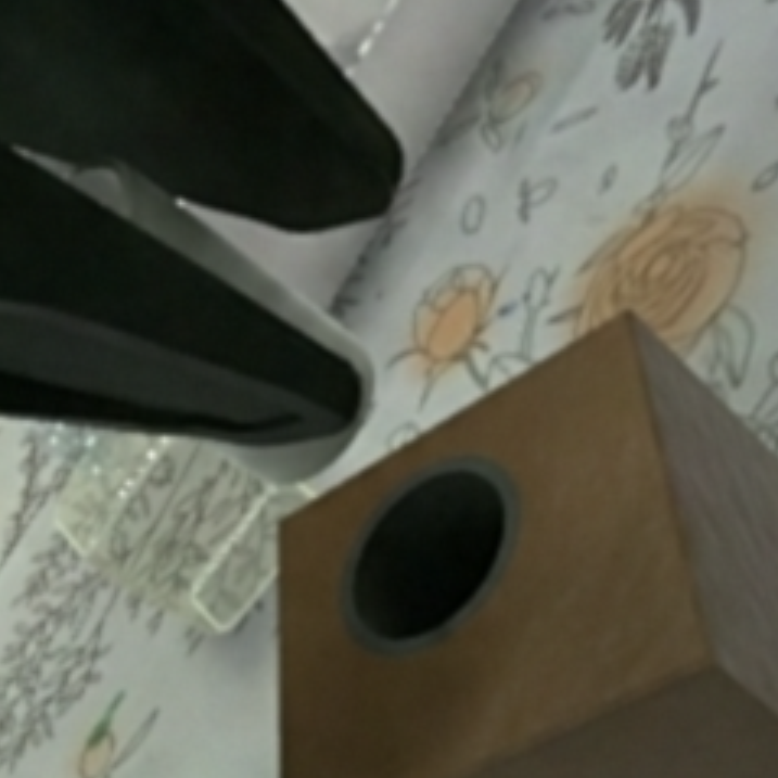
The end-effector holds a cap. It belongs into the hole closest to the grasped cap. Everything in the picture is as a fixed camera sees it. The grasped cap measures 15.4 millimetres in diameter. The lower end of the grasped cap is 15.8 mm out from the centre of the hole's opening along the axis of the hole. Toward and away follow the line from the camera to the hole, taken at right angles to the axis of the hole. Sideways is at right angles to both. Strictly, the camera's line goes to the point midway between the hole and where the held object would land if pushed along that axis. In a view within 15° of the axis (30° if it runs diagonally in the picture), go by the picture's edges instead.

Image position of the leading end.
(312,412)
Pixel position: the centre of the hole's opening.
(426,553)
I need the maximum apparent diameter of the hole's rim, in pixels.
193
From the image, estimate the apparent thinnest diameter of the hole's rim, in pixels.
121
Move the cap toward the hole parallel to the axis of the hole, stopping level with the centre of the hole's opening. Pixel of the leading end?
(422,499)
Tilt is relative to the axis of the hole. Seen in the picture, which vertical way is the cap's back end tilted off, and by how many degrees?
Down, 3.0°
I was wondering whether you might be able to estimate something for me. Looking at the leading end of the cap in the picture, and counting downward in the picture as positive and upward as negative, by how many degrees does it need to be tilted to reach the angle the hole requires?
+3.0°
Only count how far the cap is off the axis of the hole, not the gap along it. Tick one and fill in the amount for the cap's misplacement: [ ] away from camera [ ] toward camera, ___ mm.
Away from camera, 5.6 mm
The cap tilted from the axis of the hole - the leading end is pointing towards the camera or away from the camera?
Away
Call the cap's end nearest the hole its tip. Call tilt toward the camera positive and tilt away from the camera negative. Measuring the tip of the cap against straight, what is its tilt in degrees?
-6.2°
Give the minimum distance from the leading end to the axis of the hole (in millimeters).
6.7
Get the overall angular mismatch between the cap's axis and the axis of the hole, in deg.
6.9
